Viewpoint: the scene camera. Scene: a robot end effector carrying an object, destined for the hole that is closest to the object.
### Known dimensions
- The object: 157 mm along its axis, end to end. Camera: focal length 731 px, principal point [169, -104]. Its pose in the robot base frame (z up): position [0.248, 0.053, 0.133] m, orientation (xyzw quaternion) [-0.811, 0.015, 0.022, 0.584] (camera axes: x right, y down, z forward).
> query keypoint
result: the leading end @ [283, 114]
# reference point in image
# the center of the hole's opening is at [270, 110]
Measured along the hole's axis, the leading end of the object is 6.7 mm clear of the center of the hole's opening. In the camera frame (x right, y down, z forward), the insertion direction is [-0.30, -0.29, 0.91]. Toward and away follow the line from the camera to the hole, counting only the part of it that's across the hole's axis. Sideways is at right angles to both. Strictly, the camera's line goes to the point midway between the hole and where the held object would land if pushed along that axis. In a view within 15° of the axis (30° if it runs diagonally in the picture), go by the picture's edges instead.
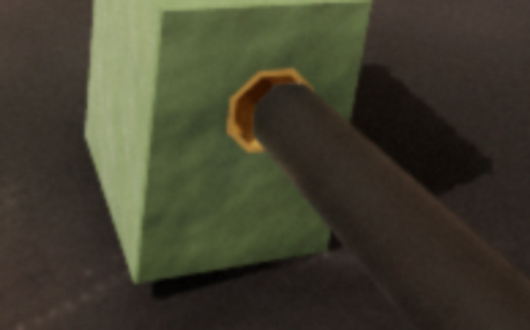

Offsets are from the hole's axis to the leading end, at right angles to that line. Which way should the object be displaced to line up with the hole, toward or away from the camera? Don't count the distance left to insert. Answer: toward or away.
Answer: away
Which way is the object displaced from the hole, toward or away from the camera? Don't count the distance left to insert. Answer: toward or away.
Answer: toward
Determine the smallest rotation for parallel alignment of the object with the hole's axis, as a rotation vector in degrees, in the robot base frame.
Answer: [9, 3, 1]
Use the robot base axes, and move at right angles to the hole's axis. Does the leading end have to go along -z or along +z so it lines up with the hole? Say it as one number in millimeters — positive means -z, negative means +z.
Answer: 3.6
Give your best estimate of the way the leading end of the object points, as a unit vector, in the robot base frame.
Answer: [-0.28, 0.95, -0.16]
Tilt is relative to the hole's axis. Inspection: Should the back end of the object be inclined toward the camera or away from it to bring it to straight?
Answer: The back end should be inclined 8° away from the camera.
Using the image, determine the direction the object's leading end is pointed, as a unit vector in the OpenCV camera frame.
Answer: [-0.27, -0.14, 0.95]
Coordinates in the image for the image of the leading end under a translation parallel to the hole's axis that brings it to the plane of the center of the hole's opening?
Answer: [269, 96]
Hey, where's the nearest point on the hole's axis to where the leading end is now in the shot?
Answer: [285, 130]
